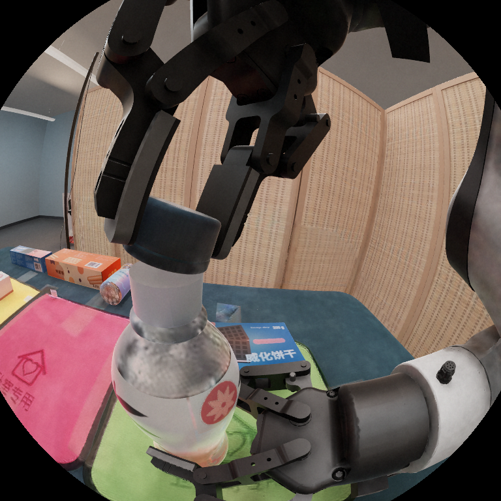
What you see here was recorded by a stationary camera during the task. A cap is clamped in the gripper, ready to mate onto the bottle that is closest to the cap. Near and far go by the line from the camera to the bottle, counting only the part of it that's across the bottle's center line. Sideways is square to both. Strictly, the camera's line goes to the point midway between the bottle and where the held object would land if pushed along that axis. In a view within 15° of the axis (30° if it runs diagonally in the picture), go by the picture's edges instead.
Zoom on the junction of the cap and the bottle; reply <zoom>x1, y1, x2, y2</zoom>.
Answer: <zoom>70, 170, 210, 310</zoom>
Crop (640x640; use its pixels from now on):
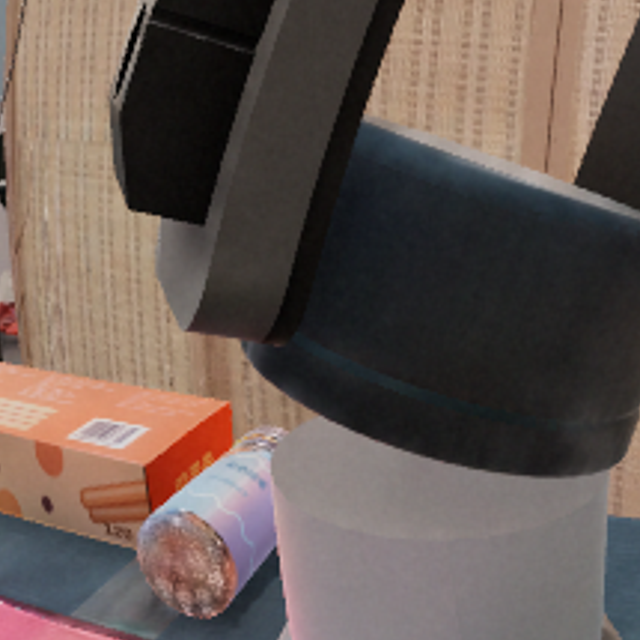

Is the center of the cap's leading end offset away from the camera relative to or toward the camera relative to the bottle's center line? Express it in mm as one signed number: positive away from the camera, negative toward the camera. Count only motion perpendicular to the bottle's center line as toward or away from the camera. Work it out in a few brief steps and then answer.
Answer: Leading end at (434, 387), bottle at (439, 453)
Gap along the axis ≈ 4.9 mm
Pushed straight on, it lands at (434, 446)
Its miss has a component of 7.7 px away from the camera
Scale that way ≈ 5.23 px/mm
Offset = 7.7 / 5.23 = 1.5 mm
Answer: 1.5

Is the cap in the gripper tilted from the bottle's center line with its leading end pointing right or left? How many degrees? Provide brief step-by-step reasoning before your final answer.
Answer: Leading end at (434, 387)
10 mm back along its center line: (473, 263)
If it were straight, that would be at (438, 258)
The difference has a component of 35.4 px right
At about 13.14 px/mm, that's 35.4 / 13.14 = 2.7 mm
Its top leans asin(2.7 / 10) = 16° that way, so its leading end points left
Answer: Left, 16 degrees

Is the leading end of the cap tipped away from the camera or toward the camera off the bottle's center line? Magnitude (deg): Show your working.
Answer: If it were straight, the cap would be seen about 70° from end-on
It's seen about 74° from end-on
Its top leans 74 - 70 = 4° away from the camera, so its leading end points toward the camera
Answer: Toward, 4 degrees

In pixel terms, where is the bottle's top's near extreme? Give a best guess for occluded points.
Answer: (442, 540)

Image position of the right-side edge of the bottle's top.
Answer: (608, 453)

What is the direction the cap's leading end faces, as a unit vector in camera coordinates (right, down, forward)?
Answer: [-0.37, 0.92, 0.12]

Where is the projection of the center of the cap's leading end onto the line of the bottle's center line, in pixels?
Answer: (439, 394)

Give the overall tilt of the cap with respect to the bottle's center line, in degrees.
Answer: 16 degrees
